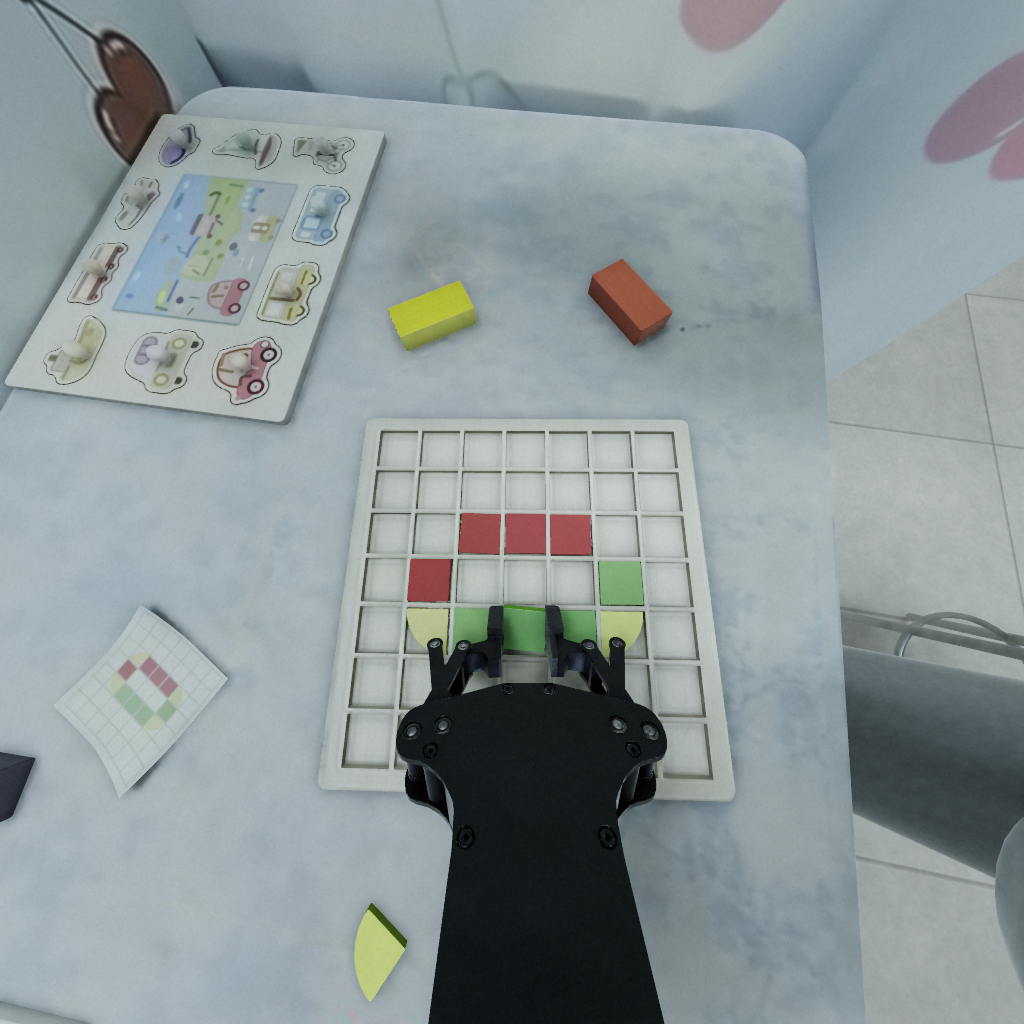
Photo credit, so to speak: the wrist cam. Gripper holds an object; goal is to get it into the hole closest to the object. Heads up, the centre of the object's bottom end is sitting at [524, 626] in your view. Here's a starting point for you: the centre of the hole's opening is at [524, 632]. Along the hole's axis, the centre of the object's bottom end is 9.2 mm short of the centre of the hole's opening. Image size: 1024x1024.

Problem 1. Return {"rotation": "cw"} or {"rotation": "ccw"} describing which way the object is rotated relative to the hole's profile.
{"rotation": "cw"}

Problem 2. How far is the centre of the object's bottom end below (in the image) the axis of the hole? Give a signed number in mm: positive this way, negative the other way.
-4.6

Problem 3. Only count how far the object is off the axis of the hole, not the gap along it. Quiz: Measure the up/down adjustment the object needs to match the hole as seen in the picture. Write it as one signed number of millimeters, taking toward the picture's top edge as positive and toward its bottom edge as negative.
-4.6 mm

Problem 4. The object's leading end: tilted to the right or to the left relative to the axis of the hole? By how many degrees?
Unclear from this view: somewhere between 15 degrees left and 18 degrees right. A closer look or another angle would help.

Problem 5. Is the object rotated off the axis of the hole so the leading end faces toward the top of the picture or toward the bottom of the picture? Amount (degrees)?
Unclear from this view: somewhere between 30 degrees up and 3 degrees down. A closer look or another angle would help.

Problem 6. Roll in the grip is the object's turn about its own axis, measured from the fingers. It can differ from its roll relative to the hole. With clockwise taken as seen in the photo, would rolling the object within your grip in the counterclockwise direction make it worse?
No

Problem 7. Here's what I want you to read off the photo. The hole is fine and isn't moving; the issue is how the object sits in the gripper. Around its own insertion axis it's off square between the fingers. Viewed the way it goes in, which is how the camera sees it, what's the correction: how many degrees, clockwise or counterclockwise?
7 degrees counterclockwise

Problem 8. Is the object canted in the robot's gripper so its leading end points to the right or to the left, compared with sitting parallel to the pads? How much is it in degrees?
Unclear from this view: somewhere between 19 degrees left and 16 degrees right. A closer look or another angle would help.
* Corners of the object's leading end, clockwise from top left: [504, 604], [549, 608], [543, 648], [499, 643]
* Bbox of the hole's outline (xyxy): [501, 608, 547, 657]
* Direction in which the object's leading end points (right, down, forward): [0.00, -0.24, 0.97]
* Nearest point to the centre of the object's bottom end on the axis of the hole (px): [525, 635]
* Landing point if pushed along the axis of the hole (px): [523, 624]
